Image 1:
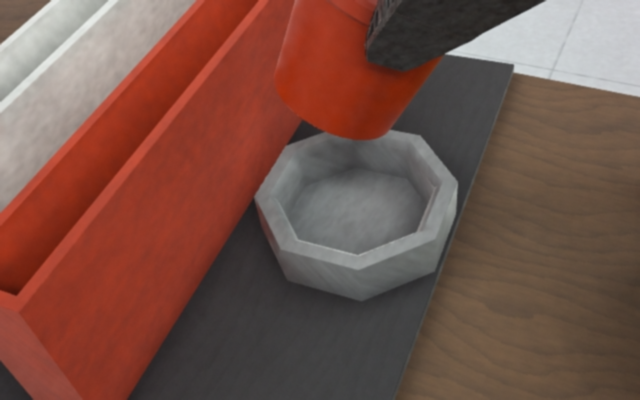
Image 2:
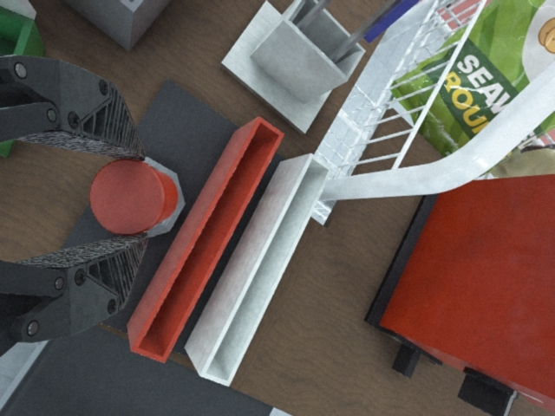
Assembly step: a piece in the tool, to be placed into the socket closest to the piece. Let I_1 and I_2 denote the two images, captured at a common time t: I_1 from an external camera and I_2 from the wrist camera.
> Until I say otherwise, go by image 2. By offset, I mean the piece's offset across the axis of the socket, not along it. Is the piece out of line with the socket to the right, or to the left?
right
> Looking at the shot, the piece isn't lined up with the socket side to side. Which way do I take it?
Left
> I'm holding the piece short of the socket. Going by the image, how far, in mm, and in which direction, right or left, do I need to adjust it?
3.0 mm, left
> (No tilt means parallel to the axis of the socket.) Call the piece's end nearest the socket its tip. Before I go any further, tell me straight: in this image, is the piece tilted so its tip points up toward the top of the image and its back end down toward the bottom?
Yes
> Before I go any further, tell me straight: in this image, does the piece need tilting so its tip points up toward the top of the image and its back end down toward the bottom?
No
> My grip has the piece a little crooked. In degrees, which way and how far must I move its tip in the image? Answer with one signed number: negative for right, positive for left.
28°
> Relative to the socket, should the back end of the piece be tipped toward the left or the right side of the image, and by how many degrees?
Toward the right side, 28 degrees
